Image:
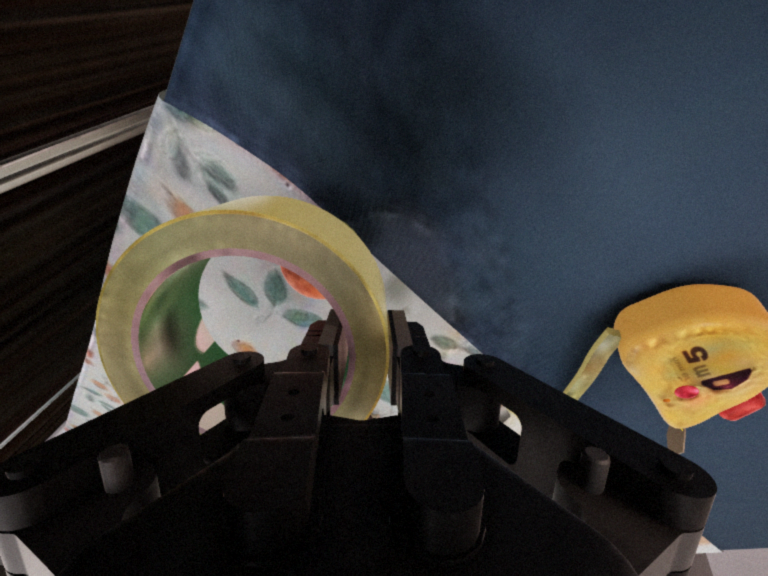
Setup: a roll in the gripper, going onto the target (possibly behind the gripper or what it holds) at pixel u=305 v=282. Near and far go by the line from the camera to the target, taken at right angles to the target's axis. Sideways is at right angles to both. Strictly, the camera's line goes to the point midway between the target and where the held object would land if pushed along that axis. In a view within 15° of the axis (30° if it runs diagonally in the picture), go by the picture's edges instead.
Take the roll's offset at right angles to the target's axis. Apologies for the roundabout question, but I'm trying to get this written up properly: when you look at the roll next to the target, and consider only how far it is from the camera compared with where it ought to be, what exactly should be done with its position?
Move it farther from the camera

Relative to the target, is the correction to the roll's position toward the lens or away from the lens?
Away from the lens

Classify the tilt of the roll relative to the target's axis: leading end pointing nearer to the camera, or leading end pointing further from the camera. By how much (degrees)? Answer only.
Further, 26°

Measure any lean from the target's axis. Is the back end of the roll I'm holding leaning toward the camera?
Yes.

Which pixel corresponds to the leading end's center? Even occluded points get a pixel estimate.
[277, 306]

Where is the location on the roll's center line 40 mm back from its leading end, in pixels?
[251, 346]

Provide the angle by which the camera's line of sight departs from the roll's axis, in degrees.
26°

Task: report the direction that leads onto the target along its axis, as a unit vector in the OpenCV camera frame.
[0.26, -0.62, 0.74]

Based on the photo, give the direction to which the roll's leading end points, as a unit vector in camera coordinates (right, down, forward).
[-0.02, -0.33, 0.94]

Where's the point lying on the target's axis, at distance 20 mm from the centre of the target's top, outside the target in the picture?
[288, 307]

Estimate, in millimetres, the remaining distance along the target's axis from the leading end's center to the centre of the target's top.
27.8 mm

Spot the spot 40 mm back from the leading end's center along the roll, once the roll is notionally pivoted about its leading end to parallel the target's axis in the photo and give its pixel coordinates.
[231, 372]

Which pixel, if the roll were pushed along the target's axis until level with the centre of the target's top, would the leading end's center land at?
[302, 272]

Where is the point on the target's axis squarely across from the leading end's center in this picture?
[281, 317]

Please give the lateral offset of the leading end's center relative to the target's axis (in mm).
7.1 mm
